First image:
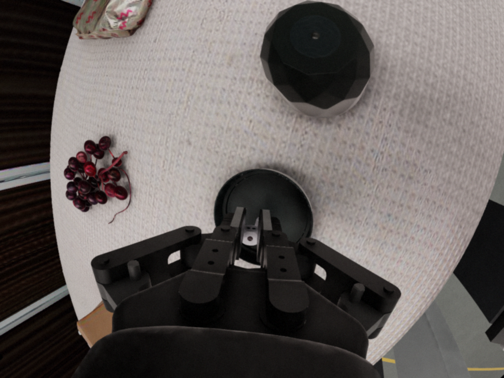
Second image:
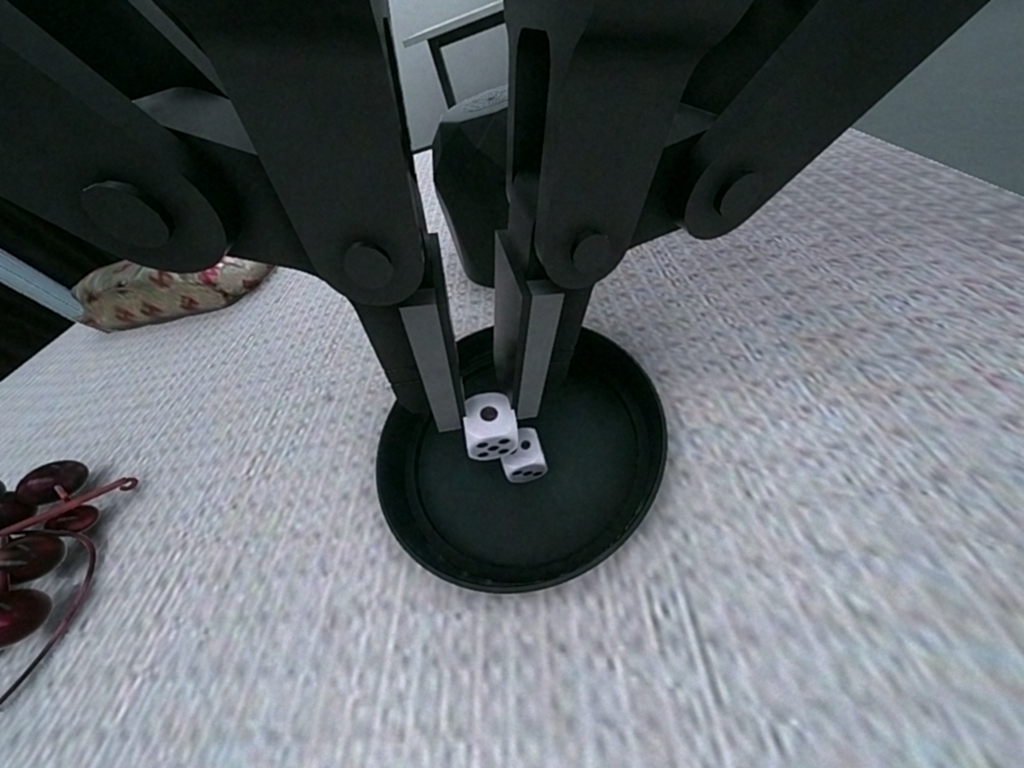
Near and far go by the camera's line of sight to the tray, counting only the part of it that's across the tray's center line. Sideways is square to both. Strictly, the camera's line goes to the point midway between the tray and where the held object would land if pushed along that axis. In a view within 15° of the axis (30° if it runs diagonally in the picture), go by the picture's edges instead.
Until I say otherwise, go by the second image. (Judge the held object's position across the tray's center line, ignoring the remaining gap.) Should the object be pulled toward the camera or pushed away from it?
pushed

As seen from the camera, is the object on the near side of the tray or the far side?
near

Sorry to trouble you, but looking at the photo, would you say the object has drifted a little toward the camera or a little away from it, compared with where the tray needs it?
toward

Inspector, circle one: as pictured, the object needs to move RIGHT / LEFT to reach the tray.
Right

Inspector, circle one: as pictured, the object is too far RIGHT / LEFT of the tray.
Left

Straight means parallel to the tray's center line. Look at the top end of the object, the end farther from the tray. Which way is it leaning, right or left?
Right

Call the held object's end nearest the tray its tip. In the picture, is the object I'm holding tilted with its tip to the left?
Yes

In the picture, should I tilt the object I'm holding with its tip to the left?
No
